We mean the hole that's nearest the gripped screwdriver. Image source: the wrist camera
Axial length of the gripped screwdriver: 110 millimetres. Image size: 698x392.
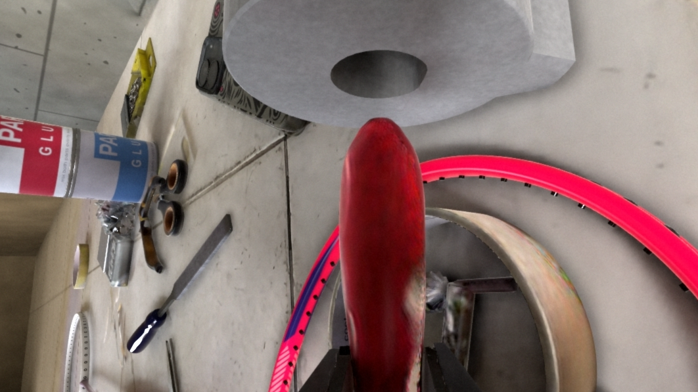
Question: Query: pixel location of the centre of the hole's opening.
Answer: [379, 77]
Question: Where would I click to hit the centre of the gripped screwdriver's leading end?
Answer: [380, 120]
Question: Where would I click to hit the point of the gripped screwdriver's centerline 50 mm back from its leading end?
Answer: [385, 331]
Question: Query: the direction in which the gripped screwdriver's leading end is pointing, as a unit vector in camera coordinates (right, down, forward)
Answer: [-0.03, -0.99, 0.12]
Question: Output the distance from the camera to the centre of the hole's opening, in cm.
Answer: 10.8 cm
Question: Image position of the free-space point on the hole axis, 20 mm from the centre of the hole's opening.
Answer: [382, 149]
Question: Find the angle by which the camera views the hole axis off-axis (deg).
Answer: 62.2 degrees
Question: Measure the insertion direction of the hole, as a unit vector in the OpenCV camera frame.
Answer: [-0.03, -0.99, 0.17]
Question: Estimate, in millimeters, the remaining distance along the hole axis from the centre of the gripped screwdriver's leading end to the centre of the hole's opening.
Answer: 14.4 mm
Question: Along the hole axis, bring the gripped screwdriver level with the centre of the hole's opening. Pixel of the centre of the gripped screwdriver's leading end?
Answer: [378, 65]
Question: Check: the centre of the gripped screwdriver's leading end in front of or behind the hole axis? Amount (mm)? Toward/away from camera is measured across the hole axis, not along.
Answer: In front, 5.9 mm
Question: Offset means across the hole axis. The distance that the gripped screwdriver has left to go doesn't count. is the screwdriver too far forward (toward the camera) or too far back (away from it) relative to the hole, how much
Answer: too far forward, 5.9 mm
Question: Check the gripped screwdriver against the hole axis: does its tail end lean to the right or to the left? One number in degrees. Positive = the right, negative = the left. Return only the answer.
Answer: -0.3
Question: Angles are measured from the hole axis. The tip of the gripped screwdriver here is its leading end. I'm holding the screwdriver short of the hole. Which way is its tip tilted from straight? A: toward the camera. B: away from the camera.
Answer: A
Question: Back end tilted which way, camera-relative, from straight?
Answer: Away from the camera.
